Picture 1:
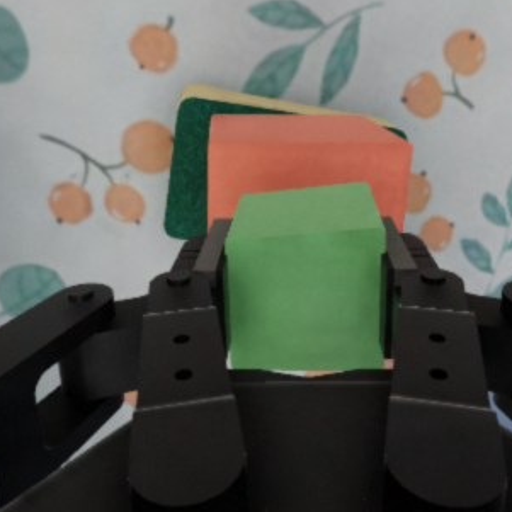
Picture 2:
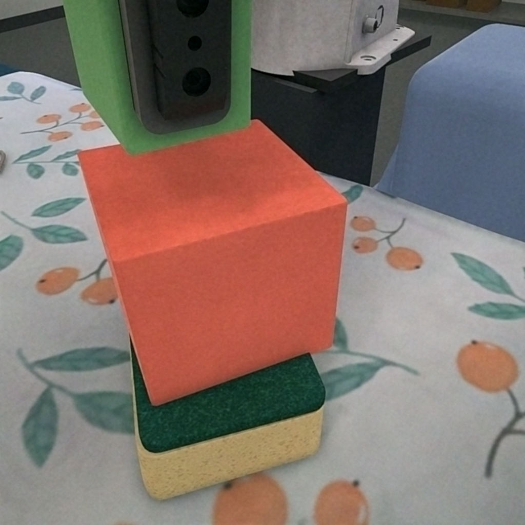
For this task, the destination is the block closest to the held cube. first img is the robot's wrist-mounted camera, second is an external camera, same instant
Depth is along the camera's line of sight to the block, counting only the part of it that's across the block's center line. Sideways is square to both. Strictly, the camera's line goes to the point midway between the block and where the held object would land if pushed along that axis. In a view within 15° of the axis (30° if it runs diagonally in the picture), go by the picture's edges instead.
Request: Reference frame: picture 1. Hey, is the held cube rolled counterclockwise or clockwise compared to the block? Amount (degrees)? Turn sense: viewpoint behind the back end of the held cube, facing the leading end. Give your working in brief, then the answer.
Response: Across its leading end, its midline runs from (241,243) to (367,242)
Matched to the block, that would run from (241,240) to (367,245)
So it's rolled about 3° counterclockwise
So: 3 deg counterclockwise
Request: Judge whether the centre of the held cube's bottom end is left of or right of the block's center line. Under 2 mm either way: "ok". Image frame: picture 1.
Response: ok
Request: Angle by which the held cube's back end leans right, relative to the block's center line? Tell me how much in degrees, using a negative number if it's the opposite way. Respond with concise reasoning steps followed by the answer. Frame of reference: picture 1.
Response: Leading end at (304,243)
30 mm back along its center line: (307,285)
If it were straight, that would be at (322,287)
The difference has a component of 13.4 px left
At about 4.03 px/mm, that's 13.4 / 4.03 = 3.3 mm
Its back end leans asin(3.3 / 30) = 6° that way, so its leading end points right
So: -6
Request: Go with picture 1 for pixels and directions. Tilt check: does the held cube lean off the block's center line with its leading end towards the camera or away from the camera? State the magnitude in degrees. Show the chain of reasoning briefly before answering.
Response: Leading end at (304,243)
30 mm back along its center line: (307,285)
If it were straight, that would be at (322,287)
The difference has a component of 6.4 px towards the camera
At about 3.66 px/mm, that's 6.4 / 3.66 = 1.7 mm
Its back end leans asin(1.7 / 30) = 3° that way, so its leading end points away from the camera
So: 3 deg away
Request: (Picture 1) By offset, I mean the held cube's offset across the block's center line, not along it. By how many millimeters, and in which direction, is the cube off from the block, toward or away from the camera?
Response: 10.8 mm toward the camera
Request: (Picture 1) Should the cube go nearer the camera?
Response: No
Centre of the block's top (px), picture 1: (307,242)
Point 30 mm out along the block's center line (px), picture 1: (322,279)
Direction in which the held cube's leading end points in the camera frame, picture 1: [0.02, -0.23, 0.97]
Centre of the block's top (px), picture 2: (200,173)
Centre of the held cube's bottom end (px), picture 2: (165,110)
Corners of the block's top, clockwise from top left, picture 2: (75,150), (259,115), (350,200), (108,264)
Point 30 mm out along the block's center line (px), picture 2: (190,82)
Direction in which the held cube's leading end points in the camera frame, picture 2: [-0.02, 0.69, 0.72]
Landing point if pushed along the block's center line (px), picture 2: (176,187)
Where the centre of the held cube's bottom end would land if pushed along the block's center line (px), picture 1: (294,216)
